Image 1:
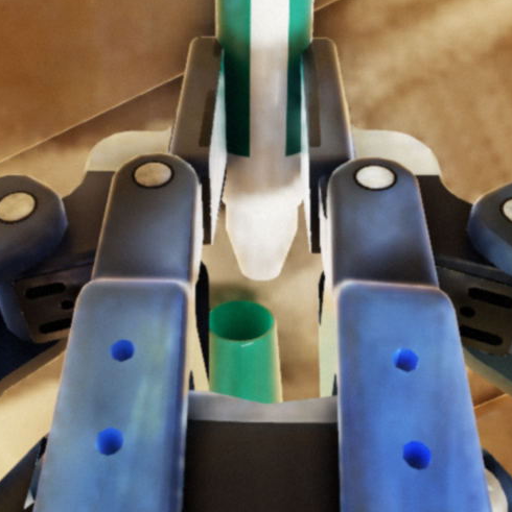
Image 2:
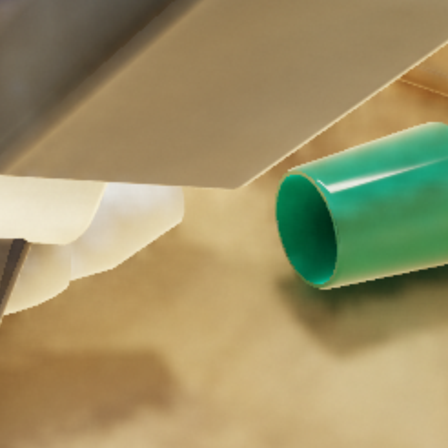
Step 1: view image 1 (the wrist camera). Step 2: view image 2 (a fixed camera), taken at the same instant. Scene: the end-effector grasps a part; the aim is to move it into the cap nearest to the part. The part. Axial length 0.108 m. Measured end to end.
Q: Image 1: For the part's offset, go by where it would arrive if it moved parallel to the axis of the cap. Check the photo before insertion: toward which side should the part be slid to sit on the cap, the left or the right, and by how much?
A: The left, 4.7 mm

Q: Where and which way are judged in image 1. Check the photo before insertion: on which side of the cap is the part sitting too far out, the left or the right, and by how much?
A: The right, 4.7 mm
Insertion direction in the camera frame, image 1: [0.04, 0.94, 0.33]

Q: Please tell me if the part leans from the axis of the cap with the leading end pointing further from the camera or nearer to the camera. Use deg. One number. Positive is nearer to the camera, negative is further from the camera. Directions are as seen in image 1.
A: 2
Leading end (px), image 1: (260, 270)
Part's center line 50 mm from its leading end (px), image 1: (263, 32)
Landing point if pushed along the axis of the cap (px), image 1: (261, 342)
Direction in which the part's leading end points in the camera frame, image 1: [0.01, 0.96, 0.29]
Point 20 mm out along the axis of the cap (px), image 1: (238, 242)

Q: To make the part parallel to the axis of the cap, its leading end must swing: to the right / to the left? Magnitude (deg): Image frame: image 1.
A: Right, 1 degree
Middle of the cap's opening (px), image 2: (306, 229)
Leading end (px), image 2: (170, 191)
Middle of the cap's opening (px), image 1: (240, 320)
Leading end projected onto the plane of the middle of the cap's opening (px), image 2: (294, 160)
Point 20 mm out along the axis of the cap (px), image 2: (168, 266)

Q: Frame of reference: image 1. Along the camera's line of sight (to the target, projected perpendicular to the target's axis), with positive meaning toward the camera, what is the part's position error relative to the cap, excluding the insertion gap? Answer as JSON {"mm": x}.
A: {"mm": 7.9}

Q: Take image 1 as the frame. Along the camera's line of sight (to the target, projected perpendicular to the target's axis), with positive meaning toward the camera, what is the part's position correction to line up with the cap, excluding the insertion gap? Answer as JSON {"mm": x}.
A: {"mm": -7.9}
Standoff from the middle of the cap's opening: 18.1 mm
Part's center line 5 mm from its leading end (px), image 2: (133, 201)
